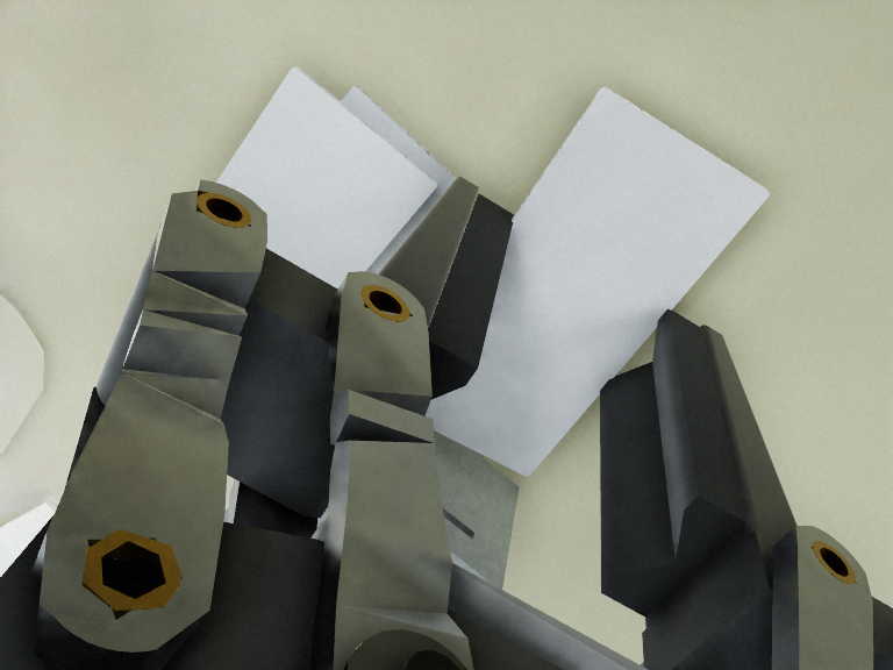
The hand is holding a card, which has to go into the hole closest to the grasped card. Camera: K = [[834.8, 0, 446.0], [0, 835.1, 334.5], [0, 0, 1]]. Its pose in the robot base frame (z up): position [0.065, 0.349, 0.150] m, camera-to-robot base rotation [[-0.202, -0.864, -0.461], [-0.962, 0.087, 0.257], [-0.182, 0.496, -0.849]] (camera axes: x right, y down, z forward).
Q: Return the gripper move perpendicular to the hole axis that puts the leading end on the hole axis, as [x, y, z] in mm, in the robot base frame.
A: [1.4, 1.1, 7.3]
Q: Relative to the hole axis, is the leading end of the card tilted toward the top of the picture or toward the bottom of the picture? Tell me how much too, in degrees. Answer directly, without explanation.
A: down, 11°
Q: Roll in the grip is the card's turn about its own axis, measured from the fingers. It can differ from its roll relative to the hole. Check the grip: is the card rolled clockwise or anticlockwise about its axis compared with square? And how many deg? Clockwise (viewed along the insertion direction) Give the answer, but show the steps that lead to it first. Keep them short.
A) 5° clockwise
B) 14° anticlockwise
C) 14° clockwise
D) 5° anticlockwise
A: Across its leading end, its midline runs from (386, 404) to (528, 476)
Square in the fingers, that would run from (387, 399) to (527, 481)
So it's rolled about 5° anticlockwise
=> D
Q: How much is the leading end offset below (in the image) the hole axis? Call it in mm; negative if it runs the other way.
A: -0.9
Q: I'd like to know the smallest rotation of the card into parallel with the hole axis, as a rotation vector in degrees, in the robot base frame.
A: [-2, -1, -11]
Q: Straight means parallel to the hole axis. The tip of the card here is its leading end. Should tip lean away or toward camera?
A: toward
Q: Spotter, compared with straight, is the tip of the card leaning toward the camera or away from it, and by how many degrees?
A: Away from the camera, 2°
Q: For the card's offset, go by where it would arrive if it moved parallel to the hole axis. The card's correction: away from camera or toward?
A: Toward the camera.
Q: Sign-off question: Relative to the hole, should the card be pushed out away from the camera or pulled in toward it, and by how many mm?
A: In toward the camera, 7.4 mm
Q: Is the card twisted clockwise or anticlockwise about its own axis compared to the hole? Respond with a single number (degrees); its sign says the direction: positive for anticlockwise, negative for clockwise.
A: 6
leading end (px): (458, 440)
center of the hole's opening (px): (410, 486)
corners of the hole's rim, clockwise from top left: (346, 431), (474, 532), (473, 539), (343, 437)
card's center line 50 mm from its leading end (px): (601, 254)
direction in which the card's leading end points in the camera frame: [-0.50, 0.72, 0.48]
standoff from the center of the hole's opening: 11.2 mm
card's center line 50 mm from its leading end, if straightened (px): (641, 290)
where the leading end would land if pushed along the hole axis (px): (424, 469)
